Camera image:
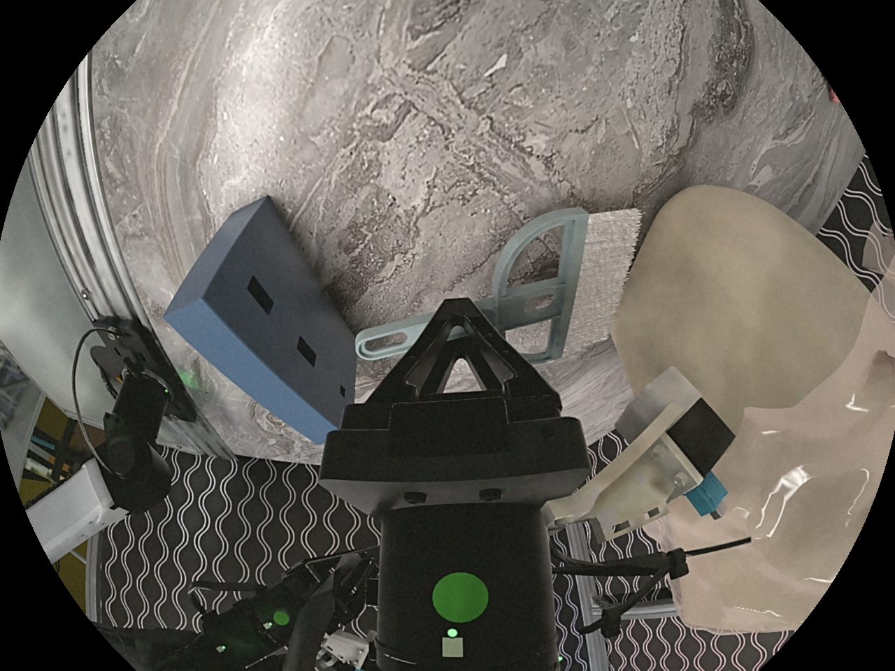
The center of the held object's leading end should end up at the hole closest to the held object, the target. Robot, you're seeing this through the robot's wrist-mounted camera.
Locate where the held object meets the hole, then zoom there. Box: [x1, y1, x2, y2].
[250, 270, 460, 480]
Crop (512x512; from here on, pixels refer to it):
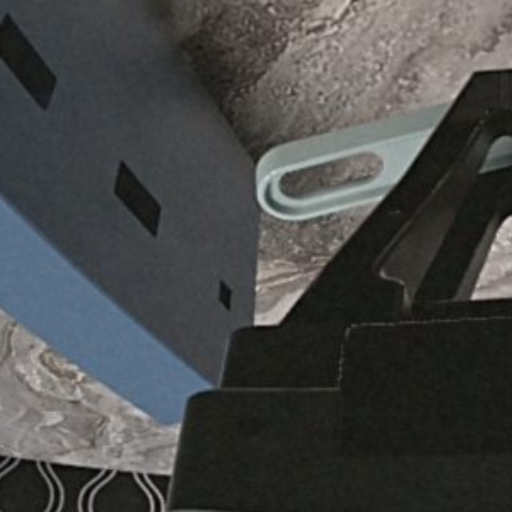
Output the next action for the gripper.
Swing the held object's rear end 8 deg toward the viewer, pivoting on its leading end. Roll it 4 deg anticlockwise, as seen from its rear end. Move the held object 4 mm toward the top of the picture and 4 mm away from the viewer. Then slide it straight in.
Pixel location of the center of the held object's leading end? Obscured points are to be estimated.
[258, 192]
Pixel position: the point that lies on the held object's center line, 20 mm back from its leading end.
[347, 169]
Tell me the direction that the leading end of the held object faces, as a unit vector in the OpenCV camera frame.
[-0.97, 0.24, -0.06]
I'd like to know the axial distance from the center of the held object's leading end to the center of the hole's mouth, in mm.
32
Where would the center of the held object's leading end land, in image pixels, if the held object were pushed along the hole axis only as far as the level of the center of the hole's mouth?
[135, 219]
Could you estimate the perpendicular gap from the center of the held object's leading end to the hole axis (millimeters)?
6
